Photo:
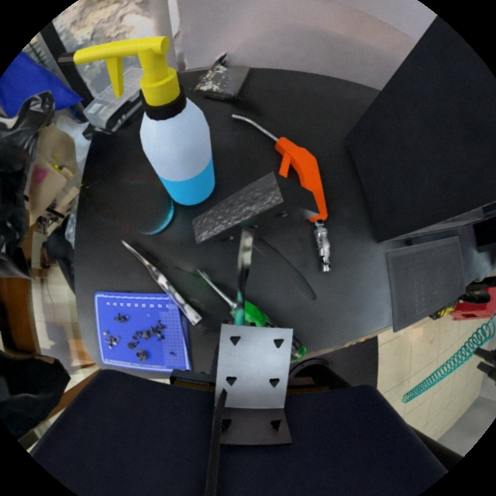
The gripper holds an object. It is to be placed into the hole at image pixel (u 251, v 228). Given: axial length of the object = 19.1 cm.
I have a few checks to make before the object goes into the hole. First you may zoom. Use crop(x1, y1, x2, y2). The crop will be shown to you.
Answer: crop(210, 190, 310, 290)
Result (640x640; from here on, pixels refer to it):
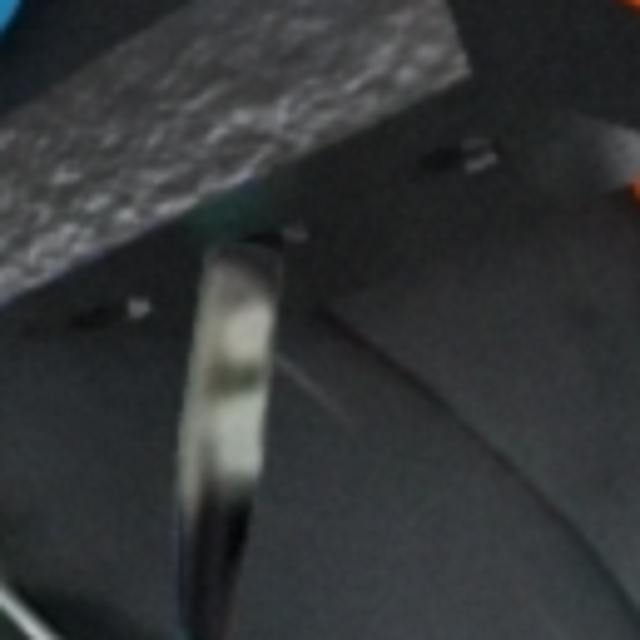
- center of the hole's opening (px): [265, 245]
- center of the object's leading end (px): [244, 252]
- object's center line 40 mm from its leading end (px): [207, 527]
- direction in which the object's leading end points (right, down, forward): [0.13, -0.97, 0.19]
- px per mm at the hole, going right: 6.4
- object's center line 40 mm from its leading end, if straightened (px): [314, 521]
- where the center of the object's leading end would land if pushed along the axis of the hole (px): [237, 225]
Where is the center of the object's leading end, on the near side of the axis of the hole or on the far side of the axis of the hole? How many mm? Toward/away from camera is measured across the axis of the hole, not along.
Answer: Unclear from this view: somewhere between 26.0 mm to the near side and 12.0 mm to the near side. A closer look or another angle would help.
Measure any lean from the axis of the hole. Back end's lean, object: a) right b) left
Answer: b
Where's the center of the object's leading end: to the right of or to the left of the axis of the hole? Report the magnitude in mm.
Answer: left, 3.2 mm
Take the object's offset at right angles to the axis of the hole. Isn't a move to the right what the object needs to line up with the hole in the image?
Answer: Yes
